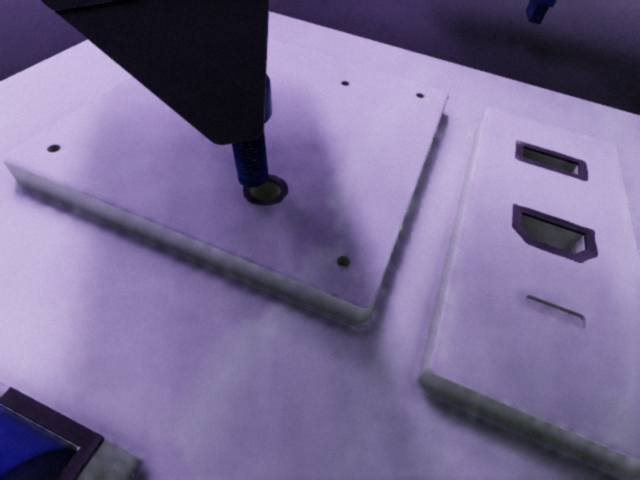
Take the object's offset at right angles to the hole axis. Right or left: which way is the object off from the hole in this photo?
It's off to the left.
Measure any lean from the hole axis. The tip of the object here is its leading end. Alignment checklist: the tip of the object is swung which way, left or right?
right
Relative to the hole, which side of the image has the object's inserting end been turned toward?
Right
